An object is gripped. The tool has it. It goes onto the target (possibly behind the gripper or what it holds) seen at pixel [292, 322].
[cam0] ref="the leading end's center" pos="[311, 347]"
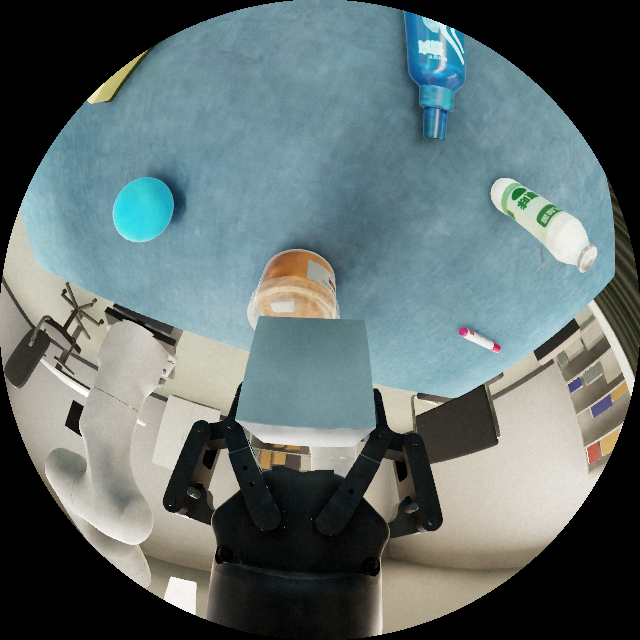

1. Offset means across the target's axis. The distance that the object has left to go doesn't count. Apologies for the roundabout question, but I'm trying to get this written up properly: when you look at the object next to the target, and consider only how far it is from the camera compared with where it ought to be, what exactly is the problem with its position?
It's too close to the camera

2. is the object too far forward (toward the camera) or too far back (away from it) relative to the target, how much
too far forward, 15.1 mm

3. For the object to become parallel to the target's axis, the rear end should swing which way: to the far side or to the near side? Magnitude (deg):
1° to the near side
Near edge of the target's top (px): [294, 286]
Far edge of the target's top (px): [291, 347]
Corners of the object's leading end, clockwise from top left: [258, 315], [365, 319], [350, 369], [273, 366]
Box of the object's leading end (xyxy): [258, 315, 365, 369]
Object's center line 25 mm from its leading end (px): [310, 376]
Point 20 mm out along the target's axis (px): [290, 339]
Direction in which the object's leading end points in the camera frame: [0.03, -0.76, 0.65]
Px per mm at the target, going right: 1.1
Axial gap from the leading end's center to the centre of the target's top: 35.4 mm
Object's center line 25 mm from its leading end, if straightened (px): [309, 376]
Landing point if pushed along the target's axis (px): [314, 313]
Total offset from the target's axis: 23.6 mm
